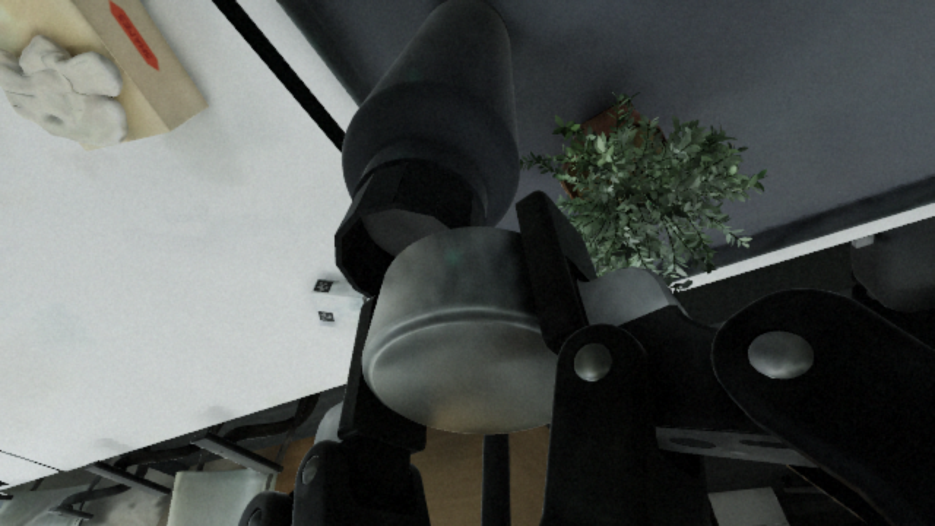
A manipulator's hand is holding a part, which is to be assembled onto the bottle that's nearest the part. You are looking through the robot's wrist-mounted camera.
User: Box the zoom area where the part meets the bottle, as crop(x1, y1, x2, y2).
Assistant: crop(250, 0, 750, 500)
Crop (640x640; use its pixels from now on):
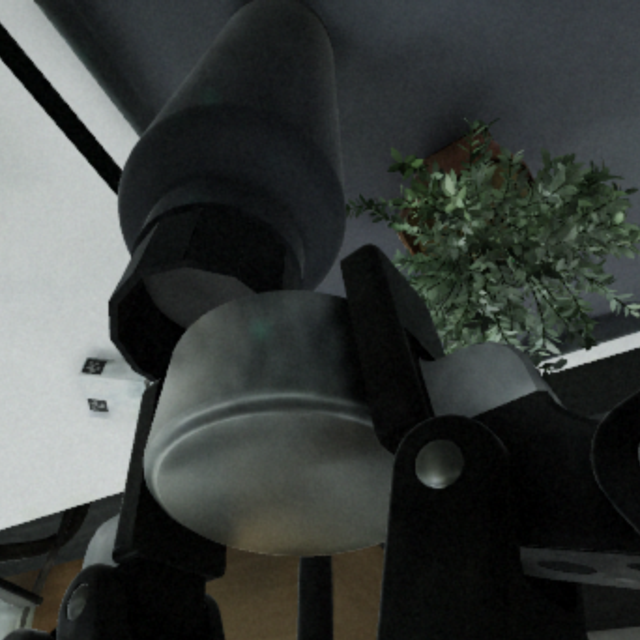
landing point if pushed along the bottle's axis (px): (296, 333)
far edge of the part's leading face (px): (274, 456)
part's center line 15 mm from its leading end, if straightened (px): (289, 450)
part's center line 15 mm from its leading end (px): (291, 450)

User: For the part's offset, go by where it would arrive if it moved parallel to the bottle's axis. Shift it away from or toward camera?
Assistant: Away

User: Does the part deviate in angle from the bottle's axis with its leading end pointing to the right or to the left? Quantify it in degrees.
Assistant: left, 1°
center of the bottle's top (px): (200, 338)
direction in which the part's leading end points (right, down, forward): [0.05, -0.68, 0.73]
